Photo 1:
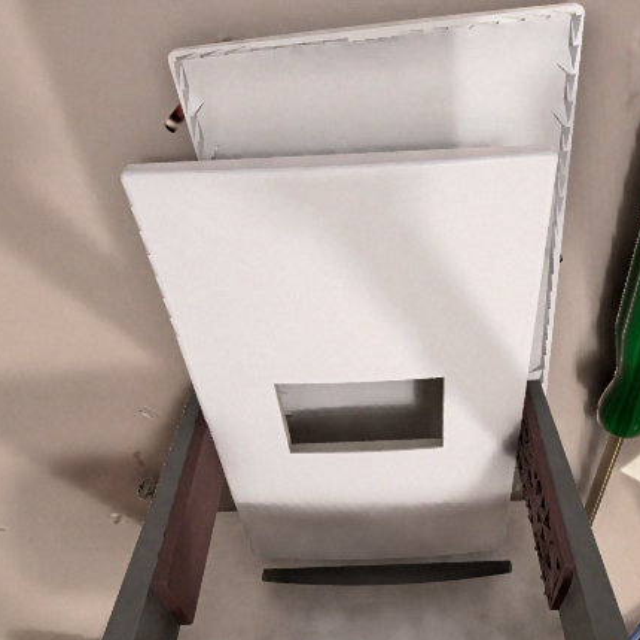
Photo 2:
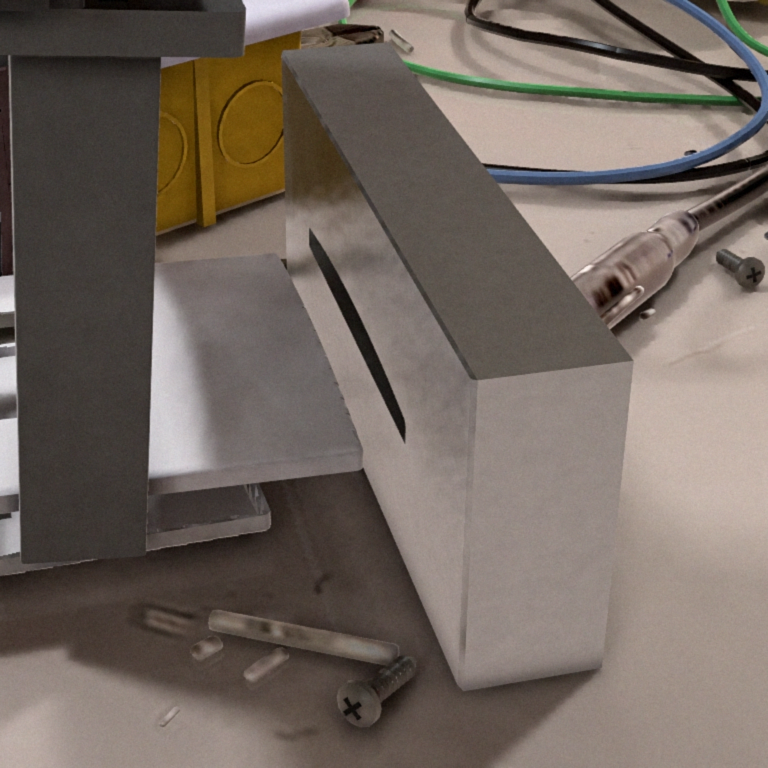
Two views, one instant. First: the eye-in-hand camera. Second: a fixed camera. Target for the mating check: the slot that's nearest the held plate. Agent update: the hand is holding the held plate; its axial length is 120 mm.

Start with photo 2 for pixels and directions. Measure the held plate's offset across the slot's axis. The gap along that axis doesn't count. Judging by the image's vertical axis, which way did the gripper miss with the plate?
Down
